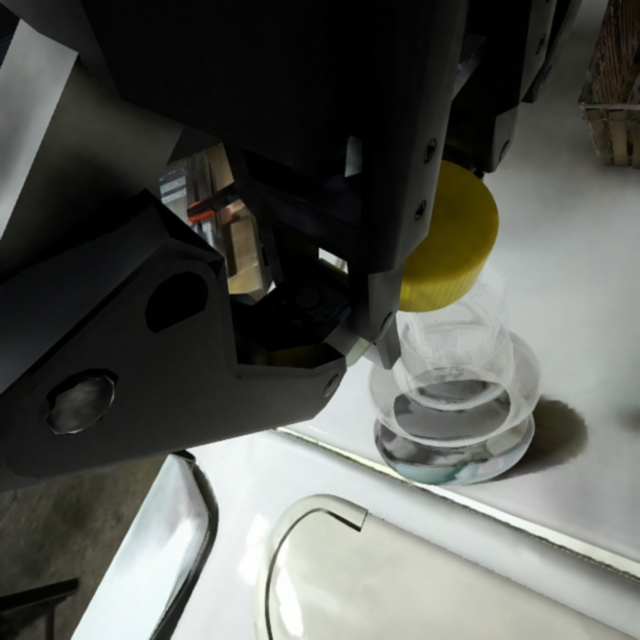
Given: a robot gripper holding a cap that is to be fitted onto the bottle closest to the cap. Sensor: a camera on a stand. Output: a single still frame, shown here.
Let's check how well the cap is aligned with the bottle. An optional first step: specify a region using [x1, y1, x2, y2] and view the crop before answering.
[260, 140, 550, 430]
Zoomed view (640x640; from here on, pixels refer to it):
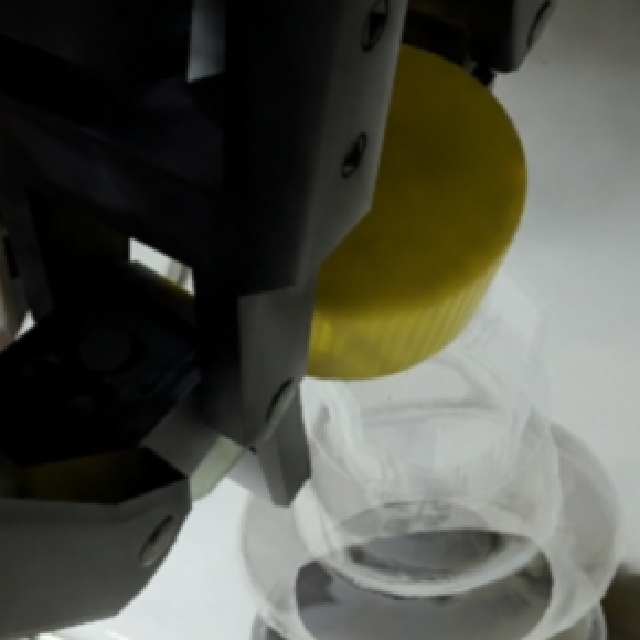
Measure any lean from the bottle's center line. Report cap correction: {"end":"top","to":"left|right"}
{"end":"top","to":"left"}
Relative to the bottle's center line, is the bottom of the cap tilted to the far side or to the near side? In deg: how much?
5 deg to the far side
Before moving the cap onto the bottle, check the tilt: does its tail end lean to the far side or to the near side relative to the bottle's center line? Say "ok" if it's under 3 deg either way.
Near side
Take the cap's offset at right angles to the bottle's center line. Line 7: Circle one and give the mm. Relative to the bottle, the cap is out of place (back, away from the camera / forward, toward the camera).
Back, away from the camera, 4.9 mm
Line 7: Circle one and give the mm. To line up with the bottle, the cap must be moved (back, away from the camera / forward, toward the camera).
Forward, toward the camera, 4.9 mm
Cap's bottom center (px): (338, 248)
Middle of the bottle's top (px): (425, 327)
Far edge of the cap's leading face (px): (338, 129)
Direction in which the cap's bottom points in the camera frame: [0.12, 0.37, 0.92]
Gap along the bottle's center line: 11.3 mm
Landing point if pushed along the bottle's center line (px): (344, 299)
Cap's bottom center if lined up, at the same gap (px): (428, 276)
